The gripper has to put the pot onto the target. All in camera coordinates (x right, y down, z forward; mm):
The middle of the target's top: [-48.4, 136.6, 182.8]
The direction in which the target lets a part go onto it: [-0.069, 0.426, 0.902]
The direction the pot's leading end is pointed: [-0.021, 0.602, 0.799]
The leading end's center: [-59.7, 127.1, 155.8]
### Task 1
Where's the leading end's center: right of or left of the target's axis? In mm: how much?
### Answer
13.3 mm left

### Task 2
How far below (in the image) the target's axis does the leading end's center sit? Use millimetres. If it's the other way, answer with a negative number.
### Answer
2.9

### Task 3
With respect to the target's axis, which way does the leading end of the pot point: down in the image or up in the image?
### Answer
down

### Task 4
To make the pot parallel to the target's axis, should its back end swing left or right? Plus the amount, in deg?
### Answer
2.6 degrees right
